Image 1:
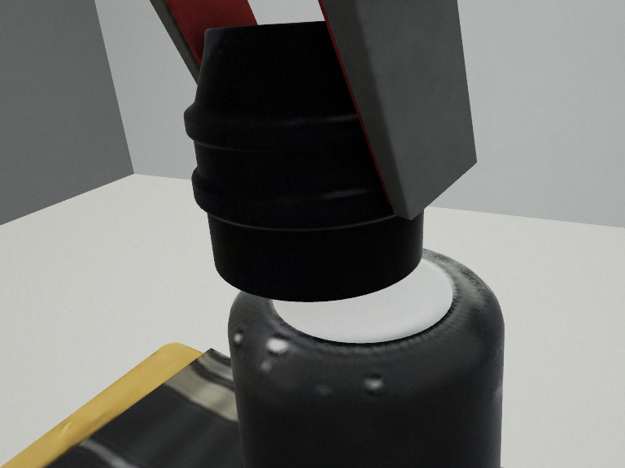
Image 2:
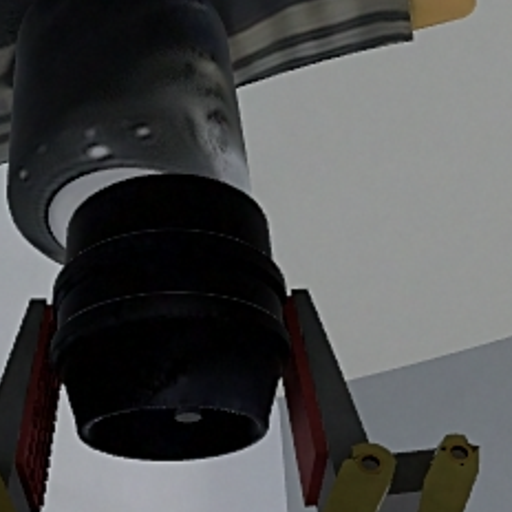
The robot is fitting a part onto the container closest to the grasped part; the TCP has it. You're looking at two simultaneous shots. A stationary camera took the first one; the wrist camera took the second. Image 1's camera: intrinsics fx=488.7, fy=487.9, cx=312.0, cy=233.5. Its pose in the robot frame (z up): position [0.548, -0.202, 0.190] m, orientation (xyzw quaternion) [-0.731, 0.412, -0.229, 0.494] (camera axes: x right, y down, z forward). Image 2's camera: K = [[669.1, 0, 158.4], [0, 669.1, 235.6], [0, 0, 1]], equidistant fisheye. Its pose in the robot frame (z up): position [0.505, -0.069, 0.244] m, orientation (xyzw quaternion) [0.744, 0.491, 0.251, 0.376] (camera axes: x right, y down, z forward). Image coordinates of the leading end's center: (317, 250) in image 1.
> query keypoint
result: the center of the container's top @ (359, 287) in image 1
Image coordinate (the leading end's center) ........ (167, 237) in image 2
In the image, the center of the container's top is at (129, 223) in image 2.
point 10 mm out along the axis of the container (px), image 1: (358, 256)
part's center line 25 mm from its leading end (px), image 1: (313, 166)
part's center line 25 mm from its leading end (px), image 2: (169, 311)
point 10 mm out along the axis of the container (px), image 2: (128, 249)
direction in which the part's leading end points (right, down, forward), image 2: [-0.01, -0.82, 0.57]
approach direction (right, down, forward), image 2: [0.00, -0.81, 0.59]
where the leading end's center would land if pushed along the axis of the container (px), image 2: (167, 211)
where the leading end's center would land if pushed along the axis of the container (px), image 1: (320, 278)
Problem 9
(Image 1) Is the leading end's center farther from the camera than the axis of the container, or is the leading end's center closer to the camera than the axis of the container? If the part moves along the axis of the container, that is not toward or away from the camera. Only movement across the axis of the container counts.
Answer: farther
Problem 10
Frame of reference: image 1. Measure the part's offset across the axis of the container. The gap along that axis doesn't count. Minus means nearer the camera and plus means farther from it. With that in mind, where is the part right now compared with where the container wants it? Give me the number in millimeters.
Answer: +6.5 mm
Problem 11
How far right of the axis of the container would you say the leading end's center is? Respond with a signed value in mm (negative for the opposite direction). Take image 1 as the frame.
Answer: -11.3
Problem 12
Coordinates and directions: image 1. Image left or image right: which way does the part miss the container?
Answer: Image left
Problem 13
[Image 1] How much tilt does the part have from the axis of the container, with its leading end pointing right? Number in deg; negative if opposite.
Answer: -1
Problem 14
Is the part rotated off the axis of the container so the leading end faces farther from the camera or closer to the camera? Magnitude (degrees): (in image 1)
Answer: 1° closer
